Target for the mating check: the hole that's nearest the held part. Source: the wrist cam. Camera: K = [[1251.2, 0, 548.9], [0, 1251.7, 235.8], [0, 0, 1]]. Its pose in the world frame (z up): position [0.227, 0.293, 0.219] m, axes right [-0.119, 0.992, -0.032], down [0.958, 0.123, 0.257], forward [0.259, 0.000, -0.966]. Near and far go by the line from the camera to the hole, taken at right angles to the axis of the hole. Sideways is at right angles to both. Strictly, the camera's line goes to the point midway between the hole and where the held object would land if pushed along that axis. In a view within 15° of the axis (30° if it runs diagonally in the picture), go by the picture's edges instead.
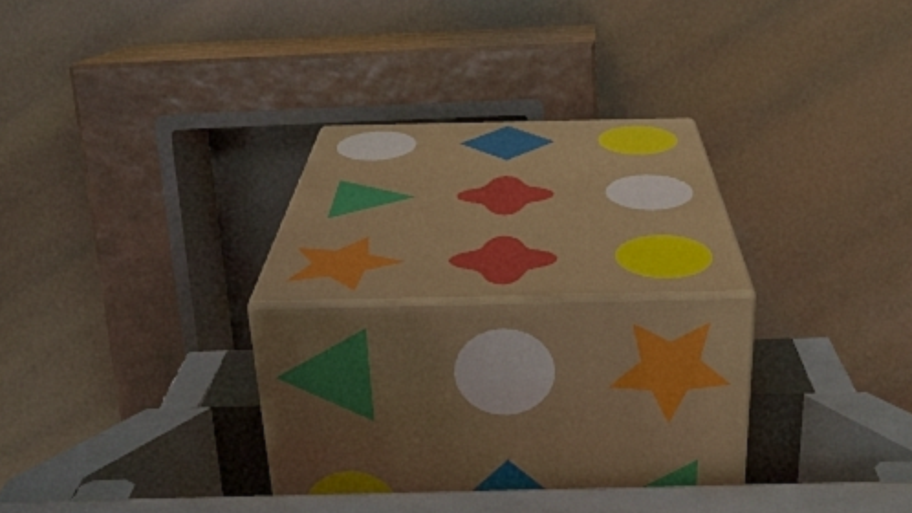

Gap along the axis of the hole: 8.0 mm
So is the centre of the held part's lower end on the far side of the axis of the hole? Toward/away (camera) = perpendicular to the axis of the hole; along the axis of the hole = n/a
No
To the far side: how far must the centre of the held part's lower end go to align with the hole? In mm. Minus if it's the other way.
13.1
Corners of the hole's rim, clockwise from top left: (170, 129), (528, 114), (546, 449), (212, 460)
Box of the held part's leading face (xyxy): [320, 116, 694, 436]
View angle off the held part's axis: 27.8 degrees
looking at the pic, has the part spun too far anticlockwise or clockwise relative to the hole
clockwise
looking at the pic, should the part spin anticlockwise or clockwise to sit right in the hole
anticlockwise
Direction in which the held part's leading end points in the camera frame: [-0.02, -0.43, 0.90]
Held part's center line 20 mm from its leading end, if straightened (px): (504, 328)
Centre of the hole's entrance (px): (363, 294)
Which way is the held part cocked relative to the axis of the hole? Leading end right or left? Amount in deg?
6.6 degrees left
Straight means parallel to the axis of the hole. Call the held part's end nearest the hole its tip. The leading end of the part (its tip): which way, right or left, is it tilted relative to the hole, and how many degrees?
Left, 6.6°
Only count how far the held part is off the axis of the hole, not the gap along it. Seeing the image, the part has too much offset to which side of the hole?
The right
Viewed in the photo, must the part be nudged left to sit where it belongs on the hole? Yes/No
Yes
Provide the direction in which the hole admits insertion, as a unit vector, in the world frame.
[0.00, 0.00, -1.00]
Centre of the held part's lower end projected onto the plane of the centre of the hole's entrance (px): (516, 271)
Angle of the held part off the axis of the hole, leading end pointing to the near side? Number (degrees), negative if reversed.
8.8
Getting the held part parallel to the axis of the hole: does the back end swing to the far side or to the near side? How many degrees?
8.8 degrees to the near side
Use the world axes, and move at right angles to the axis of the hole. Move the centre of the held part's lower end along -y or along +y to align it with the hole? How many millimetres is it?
24.0 mm -y
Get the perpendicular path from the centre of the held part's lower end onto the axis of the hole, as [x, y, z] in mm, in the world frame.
[7.1, -24.0, 0.0]
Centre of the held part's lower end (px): (513, 285)
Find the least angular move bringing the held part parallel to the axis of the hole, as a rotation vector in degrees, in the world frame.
[4, -10, 0]
